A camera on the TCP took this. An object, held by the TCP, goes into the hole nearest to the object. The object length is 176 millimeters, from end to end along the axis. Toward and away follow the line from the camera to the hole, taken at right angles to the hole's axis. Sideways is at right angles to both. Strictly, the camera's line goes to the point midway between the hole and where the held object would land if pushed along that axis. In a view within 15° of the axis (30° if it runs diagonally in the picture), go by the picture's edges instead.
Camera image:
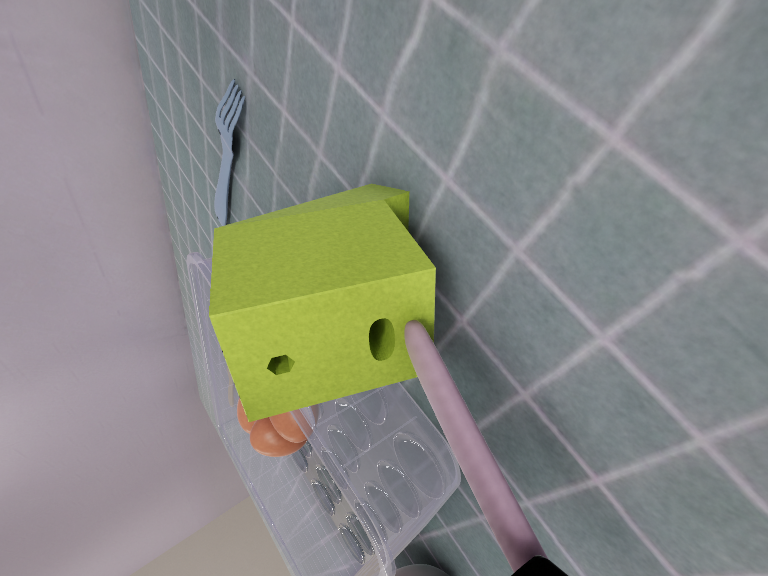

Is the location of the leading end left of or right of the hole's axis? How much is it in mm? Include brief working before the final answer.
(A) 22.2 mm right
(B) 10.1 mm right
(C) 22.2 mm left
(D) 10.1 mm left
Leading end at [409, 326], hole at [382, 340]
Gap along the axis ≈ 0.1 mm
Pushed straight in, it lands at [409, 326]
Its miss has a component of 30.6 px right
Scale that way ≈ 3.03 px/mm
Offset = 30.6 / 3.03 = 10.1 mm
Answer: B
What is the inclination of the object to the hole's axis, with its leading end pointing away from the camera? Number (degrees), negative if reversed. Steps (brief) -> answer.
If it were straight, the object would be seen about 44° from end-on
It's seen about 48° from end-on
Its rear end leans 48 - 44 = 4° away from the camera, so its leading end points towards the camera
Answer: -4
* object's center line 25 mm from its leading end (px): [438, 384]
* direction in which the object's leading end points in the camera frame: [-0.29, -0.60, 0.75]
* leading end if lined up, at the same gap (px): [382, 340]
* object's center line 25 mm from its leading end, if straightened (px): [439, 381]
